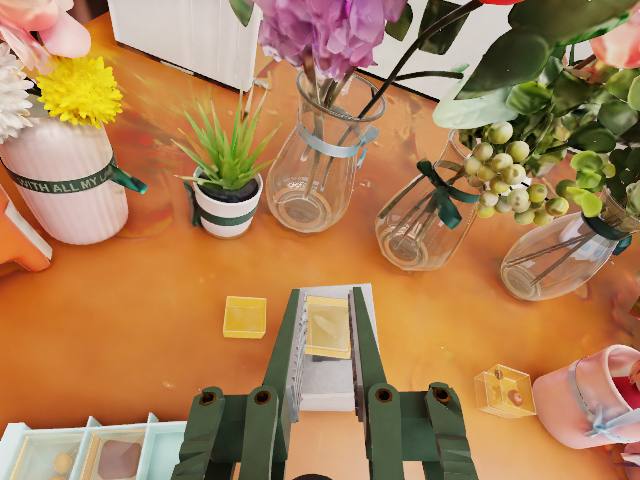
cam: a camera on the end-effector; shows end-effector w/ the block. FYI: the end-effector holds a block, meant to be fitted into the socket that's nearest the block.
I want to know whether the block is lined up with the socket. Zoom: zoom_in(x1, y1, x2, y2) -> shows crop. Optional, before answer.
zoom_in(270, 250, 400, 380)
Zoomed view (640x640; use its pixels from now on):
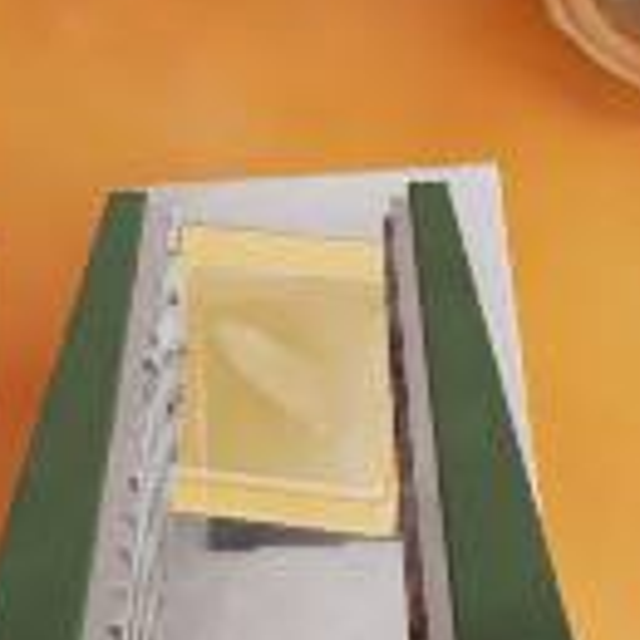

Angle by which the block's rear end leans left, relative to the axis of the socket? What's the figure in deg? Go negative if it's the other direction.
0
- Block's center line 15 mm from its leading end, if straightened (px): (279, 359)

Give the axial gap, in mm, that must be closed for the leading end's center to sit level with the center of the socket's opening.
Hard to tell from nearly end-on: roughly 0 to 17 mm. A look from the side would settle it.

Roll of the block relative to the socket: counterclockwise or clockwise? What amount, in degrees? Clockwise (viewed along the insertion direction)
Clockwise, 10°

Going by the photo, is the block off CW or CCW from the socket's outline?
It's off 10° CW.
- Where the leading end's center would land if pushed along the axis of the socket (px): (286, 393)
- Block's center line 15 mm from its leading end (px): (279, 356)

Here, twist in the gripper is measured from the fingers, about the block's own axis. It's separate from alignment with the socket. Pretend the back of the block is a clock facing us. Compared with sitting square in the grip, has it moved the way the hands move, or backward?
It has moved the way the hands move, 8°.

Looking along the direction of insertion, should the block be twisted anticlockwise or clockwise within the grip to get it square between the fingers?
anticlockwise
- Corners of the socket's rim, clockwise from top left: (195, 282), (434, 267), (461, 537), (202, 551)

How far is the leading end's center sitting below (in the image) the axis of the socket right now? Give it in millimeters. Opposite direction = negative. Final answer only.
-1.4

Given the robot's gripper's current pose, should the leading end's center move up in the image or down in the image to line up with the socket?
Down
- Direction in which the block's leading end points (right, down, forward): [0.07, 0.50, 0.86]
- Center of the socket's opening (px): (322, 404)

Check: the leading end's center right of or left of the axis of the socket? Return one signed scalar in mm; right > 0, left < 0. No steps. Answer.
-4.5

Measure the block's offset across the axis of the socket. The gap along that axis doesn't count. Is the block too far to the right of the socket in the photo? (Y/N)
N
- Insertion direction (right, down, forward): [0.07, 0.48, 0.87]
